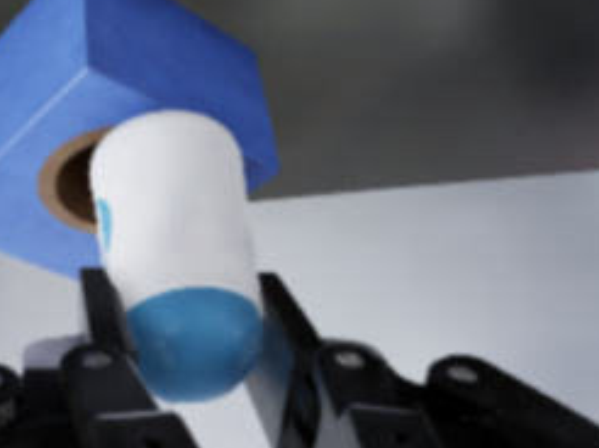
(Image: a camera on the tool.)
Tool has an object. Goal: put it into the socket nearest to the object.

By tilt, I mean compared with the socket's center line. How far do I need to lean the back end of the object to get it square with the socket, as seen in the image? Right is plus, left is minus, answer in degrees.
-2°

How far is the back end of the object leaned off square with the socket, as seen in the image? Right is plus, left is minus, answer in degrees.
2°

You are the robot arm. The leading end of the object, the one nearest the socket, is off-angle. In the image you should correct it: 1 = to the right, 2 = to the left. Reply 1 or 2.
1

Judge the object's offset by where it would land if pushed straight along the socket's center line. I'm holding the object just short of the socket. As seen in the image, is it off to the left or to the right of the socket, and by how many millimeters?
To the right, 8.6 mm

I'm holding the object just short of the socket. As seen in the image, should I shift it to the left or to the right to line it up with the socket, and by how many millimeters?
To the left, 8.6 mm

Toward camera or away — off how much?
13.3 mm toward the camera.

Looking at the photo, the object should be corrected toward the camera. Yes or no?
No

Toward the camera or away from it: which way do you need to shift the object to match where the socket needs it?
Away

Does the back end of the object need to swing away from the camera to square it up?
Yes

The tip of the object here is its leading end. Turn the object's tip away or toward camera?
toward
